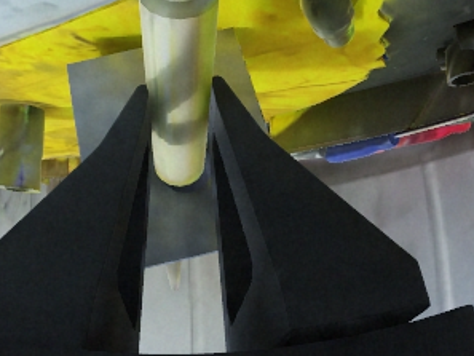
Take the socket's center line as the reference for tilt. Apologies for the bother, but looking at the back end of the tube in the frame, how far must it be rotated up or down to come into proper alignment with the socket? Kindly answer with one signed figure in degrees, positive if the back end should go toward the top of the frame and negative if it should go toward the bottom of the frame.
-18°
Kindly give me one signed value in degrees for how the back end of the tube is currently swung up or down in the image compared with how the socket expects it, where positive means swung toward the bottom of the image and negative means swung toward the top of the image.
-18°
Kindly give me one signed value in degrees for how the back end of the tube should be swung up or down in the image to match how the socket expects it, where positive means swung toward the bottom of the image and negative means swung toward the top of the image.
+18°
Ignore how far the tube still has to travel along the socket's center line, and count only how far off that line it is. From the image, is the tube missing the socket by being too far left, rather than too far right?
Yes
